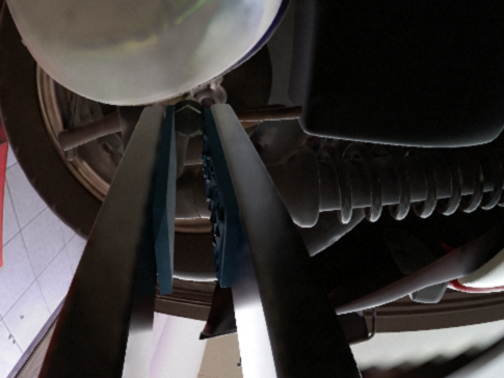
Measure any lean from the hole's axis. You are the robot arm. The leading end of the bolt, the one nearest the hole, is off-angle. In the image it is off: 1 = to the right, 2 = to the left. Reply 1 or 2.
2

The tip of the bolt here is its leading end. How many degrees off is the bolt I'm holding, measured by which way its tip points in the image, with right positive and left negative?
-10°

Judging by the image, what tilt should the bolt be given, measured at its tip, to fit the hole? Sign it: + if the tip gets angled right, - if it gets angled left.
10°

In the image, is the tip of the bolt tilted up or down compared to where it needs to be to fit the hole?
down

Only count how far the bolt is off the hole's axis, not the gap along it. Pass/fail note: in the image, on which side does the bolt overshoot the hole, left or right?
Left

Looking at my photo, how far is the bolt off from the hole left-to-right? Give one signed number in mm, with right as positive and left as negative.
-3 mm

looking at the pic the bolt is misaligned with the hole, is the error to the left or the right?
to the left

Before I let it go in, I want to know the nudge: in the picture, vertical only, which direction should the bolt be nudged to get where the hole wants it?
Down
